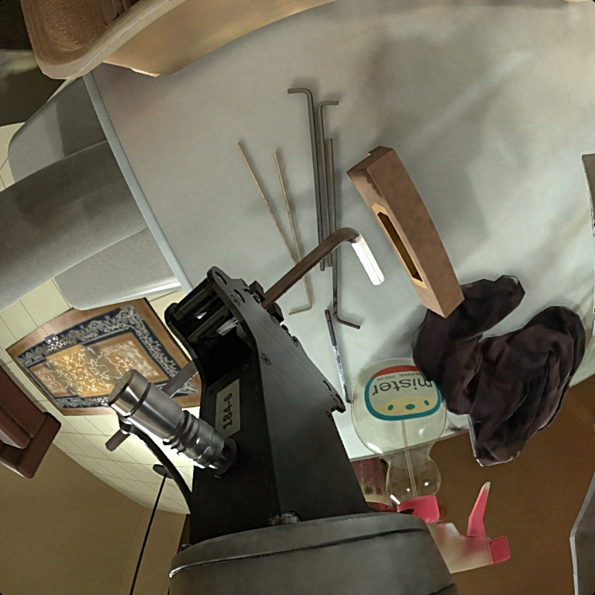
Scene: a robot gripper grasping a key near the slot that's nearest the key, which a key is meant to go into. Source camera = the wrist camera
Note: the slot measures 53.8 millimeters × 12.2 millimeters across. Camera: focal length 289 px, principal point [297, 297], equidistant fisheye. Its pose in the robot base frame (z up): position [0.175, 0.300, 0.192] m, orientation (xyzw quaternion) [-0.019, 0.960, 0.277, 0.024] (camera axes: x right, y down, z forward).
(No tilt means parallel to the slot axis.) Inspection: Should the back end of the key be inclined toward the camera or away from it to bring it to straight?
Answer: The back end should be inclined 4.2° away from the camera.
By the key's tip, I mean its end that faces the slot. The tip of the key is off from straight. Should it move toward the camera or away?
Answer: toward
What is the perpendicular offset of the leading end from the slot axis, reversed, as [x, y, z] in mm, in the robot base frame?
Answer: [-8.4, -2.5, 19.9]
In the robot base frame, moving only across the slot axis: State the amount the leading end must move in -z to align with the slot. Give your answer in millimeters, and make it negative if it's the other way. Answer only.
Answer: -19.9
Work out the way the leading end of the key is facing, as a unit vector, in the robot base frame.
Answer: [-0.71, -0.54, -0.46]
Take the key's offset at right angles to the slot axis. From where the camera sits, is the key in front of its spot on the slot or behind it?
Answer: behind
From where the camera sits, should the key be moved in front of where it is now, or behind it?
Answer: in front
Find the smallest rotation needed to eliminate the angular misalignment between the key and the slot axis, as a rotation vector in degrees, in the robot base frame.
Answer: [-3, 4, 0]
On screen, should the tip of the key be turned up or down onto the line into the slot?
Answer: down
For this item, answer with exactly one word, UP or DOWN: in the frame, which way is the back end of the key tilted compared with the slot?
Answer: DOWN
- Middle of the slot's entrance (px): [400, 247]
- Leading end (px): [369, 248]
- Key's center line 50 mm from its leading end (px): [314, 298]
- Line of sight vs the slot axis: 68.1 deg
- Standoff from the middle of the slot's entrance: 10.5 mm
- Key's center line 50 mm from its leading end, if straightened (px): [311, 296]
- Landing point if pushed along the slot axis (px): [380, 238]
